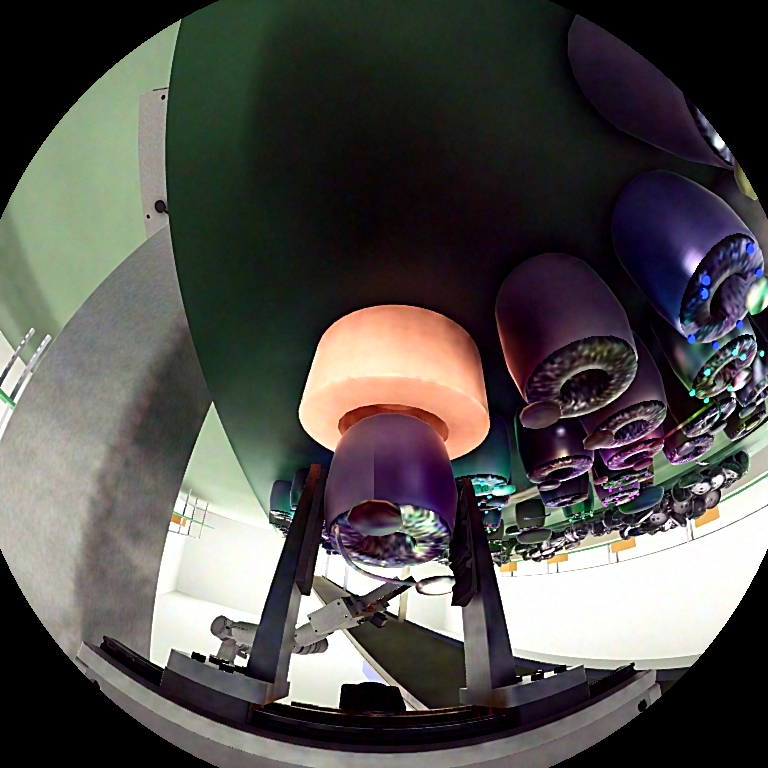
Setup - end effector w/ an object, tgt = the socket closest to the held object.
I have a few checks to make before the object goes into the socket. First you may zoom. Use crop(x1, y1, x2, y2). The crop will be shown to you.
crop(260, 330, 500, 570)
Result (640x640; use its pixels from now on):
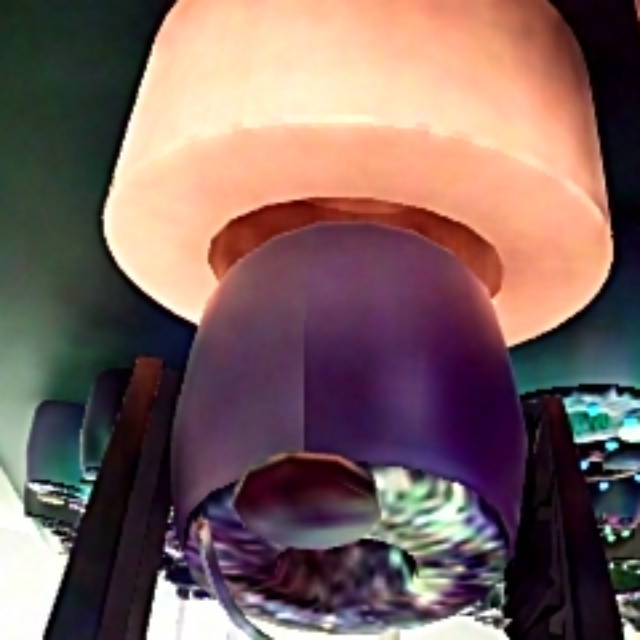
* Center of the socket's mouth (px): [355, 276]
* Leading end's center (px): [350, 332]
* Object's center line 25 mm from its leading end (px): [348, 446]
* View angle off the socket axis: 64 deg
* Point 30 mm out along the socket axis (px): [341, 440]
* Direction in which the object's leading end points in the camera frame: [0.03, -0.49, 0.87]
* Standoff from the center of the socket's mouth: 10.5 mm
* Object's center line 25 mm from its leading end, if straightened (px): [339, 474]
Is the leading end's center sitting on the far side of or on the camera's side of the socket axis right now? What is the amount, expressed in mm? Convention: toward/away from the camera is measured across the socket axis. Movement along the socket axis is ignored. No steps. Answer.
0.6 mm to the far side
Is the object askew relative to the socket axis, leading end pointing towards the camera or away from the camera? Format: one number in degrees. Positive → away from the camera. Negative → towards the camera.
+24
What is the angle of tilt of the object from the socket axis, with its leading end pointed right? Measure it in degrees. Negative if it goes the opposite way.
-2
